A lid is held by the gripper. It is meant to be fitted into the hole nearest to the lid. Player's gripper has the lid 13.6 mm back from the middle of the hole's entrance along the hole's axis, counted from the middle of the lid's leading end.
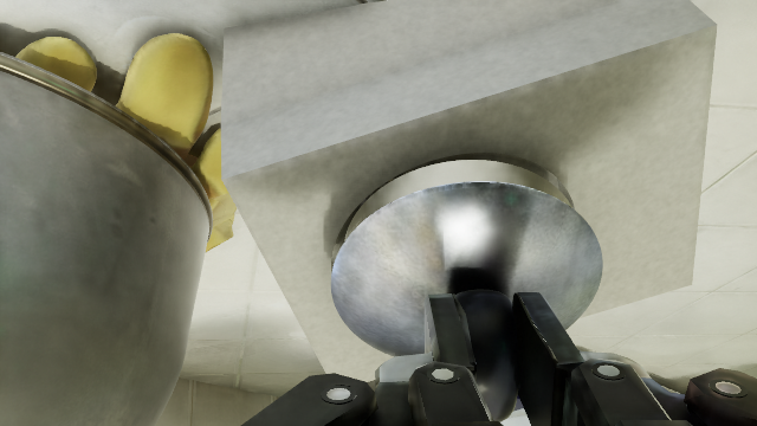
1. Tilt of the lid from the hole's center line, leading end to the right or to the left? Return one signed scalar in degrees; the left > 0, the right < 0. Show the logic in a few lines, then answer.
Leading end at [460, 252]
30 mm back along its center line: [473, 336]
If it were straight, that would be at [490, 333]
The difference has a component of 17.5 px to the left
At about 3.91 px/mm, that's 17.5 / 3.91 = 4.5 mm
Its rear end leans asin(4.5 / 30) = 9° that way, so its leading end points to the right
So: -9
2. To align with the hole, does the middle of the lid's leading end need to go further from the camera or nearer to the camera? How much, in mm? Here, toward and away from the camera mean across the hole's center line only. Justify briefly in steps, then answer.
Leading end at [460, 252], hole at [455, 254]
Gap along the axis ≈ 13.6 mm
Pushed straight in, it lands at [449, 221]
Its miss has a component of 33.3 px nearer to the camera
Scale that way ≈ 2.23 px/mm
Offset = 33.3 / 2.23 = 14.9 mm
So: Further, 14.9 mm
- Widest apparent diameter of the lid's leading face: 237 px
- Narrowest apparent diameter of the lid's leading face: 164 px
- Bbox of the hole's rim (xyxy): [331, 153, 576, 334]
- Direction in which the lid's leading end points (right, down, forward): [-0.02, -0.67, 0.74]
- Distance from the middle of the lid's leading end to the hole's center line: 15.0 mm
